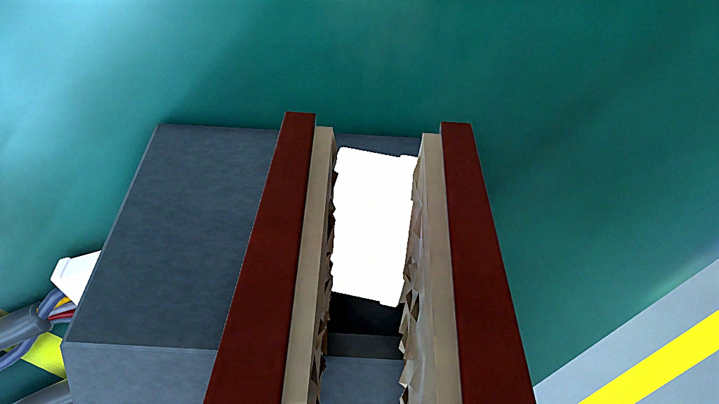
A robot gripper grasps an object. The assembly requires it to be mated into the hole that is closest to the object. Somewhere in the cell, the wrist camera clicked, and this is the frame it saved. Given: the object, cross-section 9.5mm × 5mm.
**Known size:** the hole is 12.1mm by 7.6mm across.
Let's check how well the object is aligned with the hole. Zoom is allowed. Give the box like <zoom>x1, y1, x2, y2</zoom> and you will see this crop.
<zoom>200, 114, 490, 404</zoom>
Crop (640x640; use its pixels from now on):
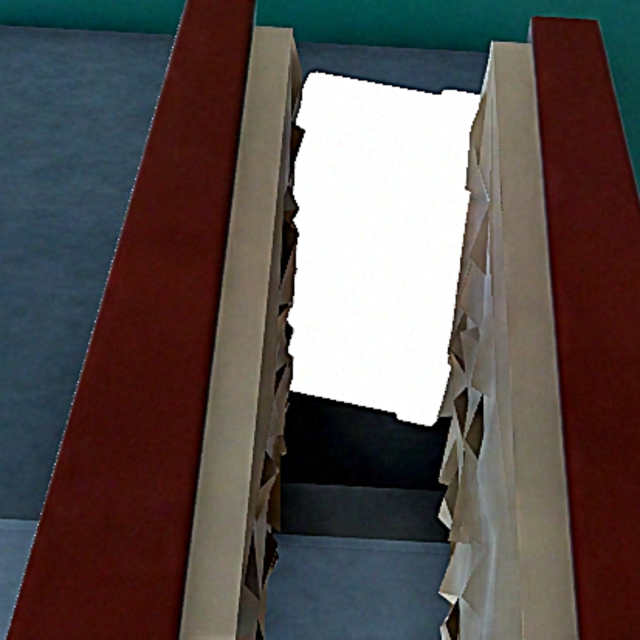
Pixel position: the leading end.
(363, 381)
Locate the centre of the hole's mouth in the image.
(351, 437)
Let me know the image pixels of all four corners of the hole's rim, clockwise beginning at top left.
(249, 385), (458, 397), (460, 492), (239, 480)
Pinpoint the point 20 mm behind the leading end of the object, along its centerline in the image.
(387, 113)
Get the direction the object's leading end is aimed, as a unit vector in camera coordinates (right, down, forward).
[-0.06, 0.76, 0.65]
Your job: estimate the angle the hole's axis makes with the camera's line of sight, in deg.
46 degrees
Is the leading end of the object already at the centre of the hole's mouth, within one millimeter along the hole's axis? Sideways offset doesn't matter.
Yes
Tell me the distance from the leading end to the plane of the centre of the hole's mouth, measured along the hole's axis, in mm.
0.3 mm
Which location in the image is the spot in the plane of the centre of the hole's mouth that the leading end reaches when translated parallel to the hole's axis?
(363, 386)
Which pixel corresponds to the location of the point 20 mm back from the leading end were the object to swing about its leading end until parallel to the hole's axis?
(383, 95)
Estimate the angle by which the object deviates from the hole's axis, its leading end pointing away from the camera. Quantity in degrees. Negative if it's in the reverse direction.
4
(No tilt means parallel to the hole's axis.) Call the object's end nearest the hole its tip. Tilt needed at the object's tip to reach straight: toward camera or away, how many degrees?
Toward, 4°
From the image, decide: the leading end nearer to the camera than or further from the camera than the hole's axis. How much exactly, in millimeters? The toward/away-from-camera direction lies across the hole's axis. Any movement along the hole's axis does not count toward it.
Further, 4.4 mm
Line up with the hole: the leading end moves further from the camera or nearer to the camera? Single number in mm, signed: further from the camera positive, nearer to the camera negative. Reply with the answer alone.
-4.4
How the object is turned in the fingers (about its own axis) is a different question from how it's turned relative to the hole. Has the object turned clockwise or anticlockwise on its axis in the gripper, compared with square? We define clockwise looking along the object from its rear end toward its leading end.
Clockwise
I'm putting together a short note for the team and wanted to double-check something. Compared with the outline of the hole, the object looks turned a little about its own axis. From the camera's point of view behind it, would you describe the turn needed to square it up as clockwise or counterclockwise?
Counterclockwise
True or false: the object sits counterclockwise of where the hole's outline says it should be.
False.
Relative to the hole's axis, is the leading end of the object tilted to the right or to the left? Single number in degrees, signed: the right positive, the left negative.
-1
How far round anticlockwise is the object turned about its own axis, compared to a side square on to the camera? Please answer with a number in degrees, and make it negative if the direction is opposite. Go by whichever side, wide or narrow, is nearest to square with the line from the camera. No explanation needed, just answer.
-9
